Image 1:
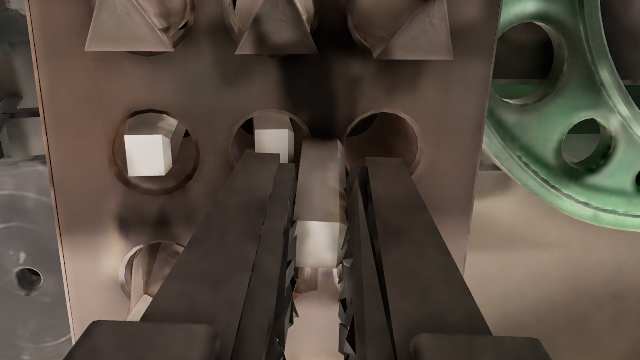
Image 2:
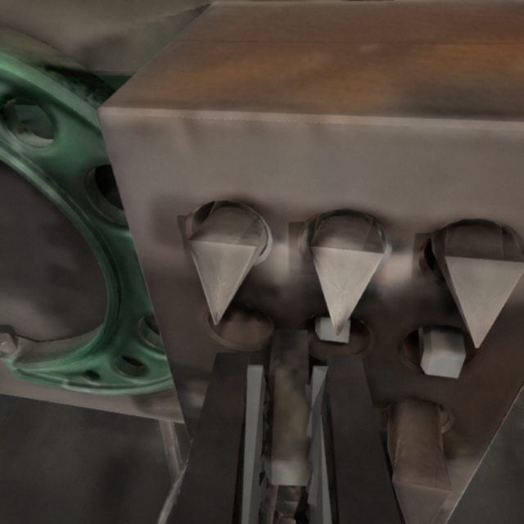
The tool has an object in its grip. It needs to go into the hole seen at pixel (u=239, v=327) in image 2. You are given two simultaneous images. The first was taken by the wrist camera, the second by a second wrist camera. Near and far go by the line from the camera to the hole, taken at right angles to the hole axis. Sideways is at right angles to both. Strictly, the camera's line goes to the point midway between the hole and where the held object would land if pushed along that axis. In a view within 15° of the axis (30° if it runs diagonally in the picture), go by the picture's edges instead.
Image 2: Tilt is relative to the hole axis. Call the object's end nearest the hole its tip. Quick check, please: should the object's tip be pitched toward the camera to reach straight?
Yes
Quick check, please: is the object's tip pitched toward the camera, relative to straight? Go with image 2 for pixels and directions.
No
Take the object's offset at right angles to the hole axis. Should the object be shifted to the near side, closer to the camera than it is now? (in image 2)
No
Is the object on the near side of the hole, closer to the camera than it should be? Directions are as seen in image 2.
Yes
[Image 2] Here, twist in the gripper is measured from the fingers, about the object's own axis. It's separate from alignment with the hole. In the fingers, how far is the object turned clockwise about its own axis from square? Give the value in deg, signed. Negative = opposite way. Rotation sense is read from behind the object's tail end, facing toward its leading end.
1
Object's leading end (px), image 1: [322, 156]
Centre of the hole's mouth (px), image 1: [381, 150]
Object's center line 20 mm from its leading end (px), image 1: [319, 228]
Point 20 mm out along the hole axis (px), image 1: [420, 200]
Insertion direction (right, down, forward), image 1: [-0.13, -0.34, 0.93]
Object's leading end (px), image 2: [289, 342]
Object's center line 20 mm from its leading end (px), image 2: [287, 447]
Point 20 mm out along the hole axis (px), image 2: [206, 430]
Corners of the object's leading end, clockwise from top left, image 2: [271, 329], [307, 330], [306, 355], [271, 355]
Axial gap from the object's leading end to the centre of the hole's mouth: 2.1 mm
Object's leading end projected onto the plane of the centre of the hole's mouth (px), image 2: [291, 333]
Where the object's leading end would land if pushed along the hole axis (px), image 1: [321, 152]
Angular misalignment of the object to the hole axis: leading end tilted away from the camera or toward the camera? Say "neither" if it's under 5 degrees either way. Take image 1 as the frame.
neither
